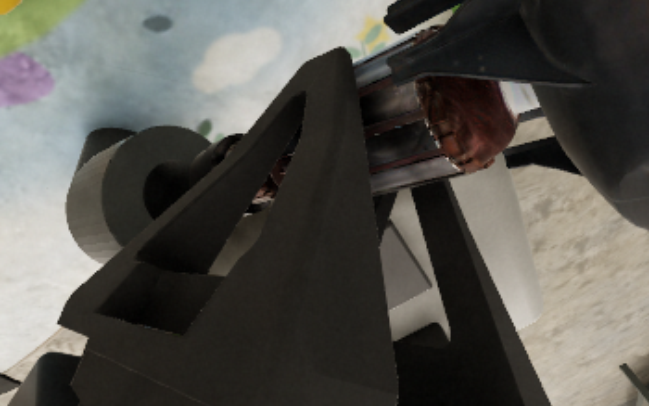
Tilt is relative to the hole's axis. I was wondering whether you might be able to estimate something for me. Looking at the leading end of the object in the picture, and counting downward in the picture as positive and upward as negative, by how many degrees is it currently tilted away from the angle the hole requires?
+3°
